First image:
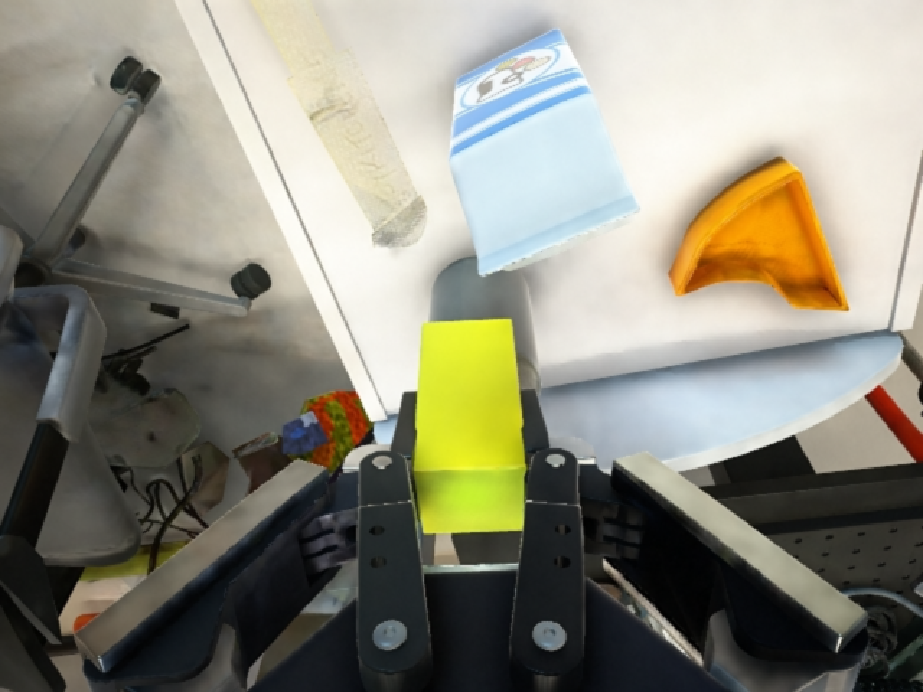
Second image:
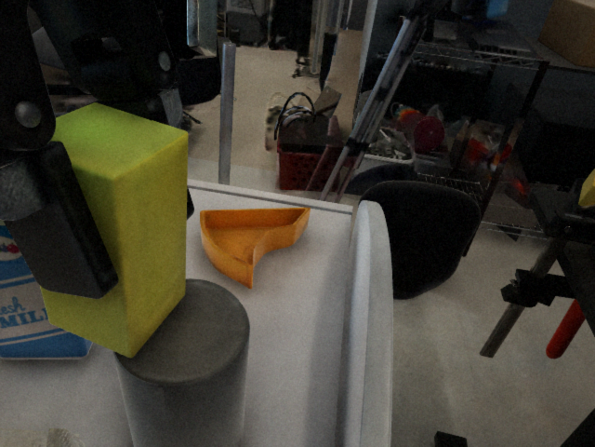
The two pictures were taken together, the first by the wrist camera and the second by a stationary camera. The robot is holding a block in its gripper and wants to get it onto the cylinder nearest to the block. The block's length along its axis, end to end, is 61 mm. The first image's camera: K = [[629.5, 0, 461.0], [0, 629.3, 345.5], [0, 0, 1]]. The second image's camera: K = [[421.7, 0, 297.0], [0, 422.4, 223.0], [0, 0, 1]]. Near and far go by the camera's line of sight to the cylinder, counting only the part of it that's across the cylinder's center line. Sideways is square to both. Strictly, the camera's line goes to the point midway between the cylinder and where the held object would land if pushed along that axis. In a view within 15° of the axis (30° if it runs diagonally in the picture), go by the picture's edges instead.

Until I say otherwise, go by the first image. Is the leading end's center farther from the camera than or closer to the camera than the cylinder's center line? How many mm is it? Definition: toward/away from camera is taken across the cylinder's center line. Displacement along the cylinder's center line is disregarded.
19 mm closer
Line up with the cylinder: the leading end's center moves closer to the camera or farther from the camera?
farther
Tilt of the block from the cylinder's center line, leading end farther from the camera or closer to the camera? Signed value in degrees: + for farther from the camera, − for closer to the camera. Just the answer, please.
-3
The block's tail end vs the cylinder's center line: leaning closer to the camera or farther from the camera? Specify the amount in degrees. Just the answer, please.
3° farther
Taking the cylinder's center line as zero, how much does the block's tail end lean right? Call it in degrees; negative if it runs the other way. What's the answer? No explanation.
1
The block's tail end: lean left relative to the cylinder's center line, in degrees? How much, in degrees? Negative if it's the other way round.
-1
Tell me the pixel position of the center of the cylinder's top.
(481, 389)
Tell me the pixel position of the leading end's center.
(468, 352)
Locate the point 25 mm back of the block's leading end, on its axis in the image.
(470, 405)
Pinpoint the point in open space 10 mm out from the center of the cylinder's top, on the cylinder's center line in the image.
(481, 408)
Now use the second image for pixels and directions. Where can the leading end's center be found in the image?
(121, 308)
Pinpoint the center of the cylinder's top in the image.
(181, 325)
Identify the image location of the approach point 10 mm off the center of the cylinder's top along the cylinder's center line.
(179, 304)
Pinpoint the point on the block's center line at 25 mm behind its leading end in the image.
(115, 249)
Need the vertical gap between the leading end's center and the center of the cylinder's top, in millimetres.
3
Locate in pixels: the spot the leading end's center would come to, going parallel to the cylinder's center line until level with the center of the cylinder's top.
(123, 314)
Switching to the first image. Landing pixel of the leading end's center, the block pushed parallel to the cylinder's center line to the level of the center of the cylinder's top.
(468, 347)
